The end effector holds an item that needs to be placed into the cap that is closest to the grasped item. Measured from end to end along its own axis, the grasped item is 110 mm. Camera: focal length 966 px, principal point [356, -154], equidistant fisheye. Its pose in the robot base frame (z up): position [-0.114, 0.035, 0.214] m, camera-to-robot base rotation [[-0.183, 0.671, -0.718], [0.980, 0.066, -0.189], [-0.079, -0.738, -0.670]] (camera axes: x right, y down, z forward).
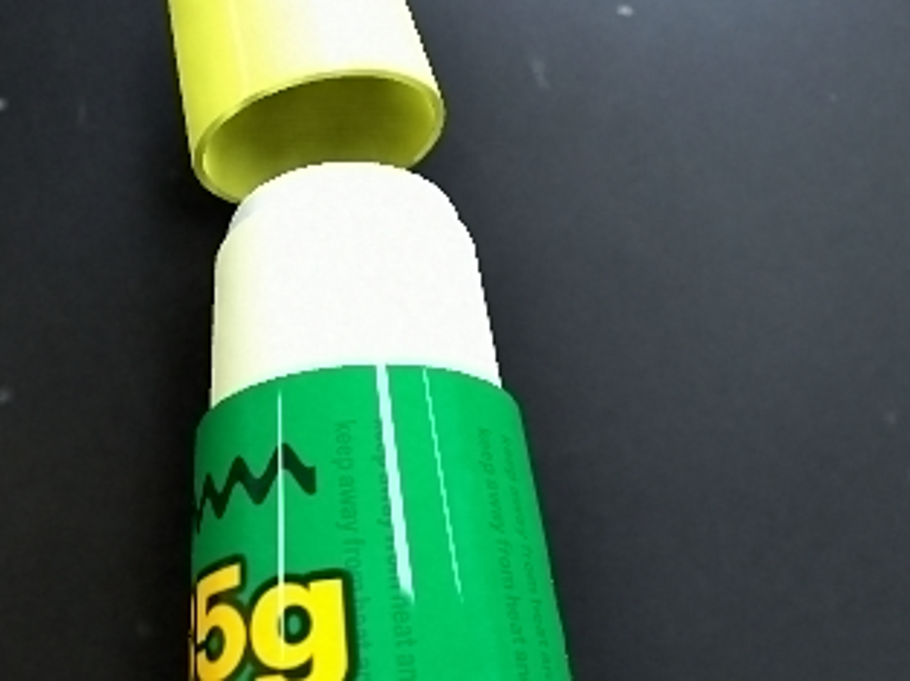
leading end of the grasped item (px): [343, 234]
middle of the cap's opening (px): [321, 146]
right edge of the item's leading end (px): [457, 216]
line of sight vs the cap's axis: 59.6°
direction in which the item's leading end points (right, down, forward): [-0.07, -0.48, 0.87]
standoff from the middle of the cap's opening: 12.7 mm
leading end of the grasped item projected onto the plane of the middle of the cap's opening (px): [317, 138]
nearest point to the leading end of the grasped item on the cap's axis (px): [346, 241]

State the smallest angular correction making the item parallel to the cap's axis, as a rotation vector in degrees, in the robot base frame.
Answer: [-5, 12, 9]

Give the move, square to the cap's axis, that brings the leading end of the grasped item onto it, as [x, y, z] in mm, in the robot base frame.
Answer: [-0.1, 0.2, -2.0]

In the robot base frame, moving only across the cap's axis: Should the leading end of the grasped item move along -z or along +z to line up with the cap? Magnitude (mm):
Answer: -z, 2.0 mm

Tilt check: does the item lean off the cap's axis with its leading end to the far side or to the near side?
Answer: far side

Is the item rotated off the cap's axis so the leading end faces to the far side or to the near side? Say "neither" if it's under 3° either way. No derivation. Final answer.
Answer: far side

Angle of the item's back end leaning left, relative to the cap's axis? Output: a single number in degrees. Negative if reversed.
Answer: 8.3

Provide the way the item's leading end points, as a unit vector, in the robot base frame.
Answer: [-0.94, -0.26, -0.22]

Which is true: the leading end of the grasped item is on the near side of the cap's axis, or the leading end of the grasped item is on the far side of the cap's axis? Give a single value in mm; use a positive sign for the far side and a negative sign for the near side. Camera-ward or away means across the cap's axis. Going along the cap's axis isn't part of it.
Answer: -2.0

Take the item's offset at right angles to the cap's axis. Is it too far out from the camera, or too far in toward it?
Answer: Too far in toward the camera, 2.0 mm.
